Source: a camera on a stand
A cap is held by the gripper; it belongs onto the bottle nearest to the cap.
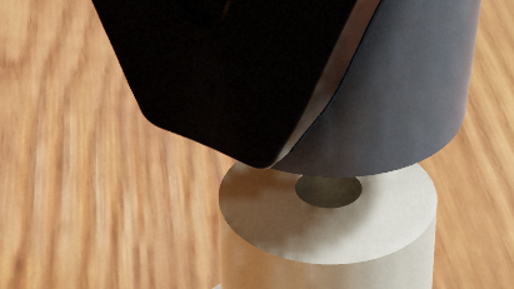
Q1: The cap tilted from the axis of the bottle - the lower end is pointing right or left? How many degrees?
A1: 3° left
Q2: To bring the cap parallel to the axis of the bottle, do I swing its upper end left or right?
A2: Left
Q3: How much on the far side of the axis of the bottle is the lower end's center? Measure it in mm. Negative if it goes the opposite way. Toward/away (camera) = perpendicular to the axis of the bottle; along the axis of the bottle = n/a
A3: 0.2
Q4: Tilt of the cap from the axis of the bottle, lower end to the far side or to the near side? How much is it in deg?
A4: 1° to the far side
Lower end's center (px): [324, 90]
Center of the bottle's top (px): [328, 188]
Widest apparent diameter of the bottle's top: 221 px
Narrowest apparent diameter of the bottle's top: 131 px
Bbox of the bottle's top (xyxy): [218, 127, 438, 258]
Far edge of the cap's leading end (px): [325, 17]
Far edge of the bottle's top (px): [329, 126]
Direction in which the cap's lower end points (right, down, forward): [-0.11, 0.72, 0.68]
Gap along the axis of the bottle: 13.4 mm
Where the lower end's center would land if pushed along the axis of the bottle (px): [323, 186]
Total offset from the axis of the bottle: 0.7 mm
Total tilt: 3°
